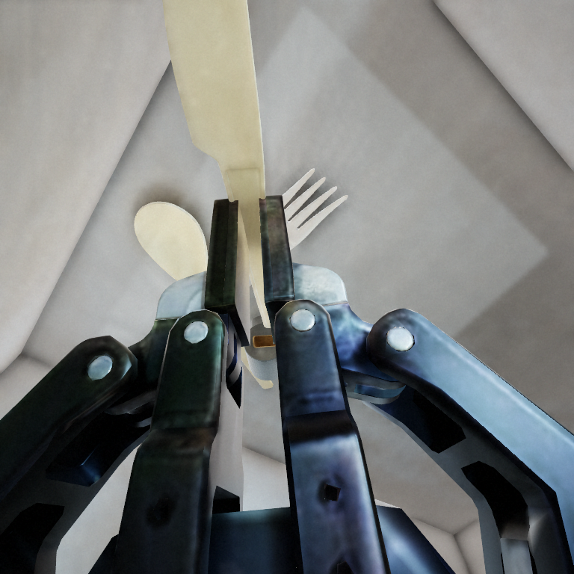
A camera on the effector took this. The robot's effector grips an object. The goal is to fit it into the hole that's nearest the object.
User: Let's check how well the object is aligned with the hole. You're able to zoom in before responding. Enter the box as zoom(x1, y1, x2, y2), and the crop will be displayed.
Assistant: zoom(220, 290, 320, 390)
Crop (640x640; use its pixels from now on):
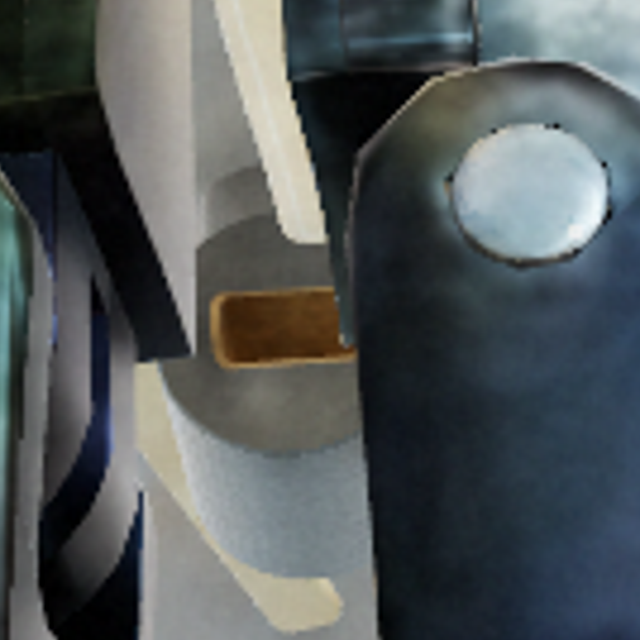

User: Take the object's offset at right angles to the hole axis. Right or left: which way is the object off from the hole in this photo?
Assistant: It's off to the right.

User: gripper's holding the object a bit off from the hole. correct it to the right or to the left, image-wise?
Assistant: to the left

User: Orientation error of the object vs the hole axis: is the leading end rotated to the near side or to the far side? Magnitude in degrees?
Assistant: 0 degrees
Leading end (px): (330, 228)
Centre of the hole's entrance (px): (288, 326)
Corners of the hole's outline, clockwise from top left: (218, 298), (355, 288), (359, 355), (220, 365)
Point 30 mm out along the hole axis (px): (258, 121)
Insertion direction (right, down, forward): [0.01, 0.58, 0.81]
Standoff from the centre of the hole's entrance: 14.4 mm
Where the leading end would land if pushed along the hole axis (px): (340, 319)
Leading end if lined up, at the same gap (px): (275, 236)
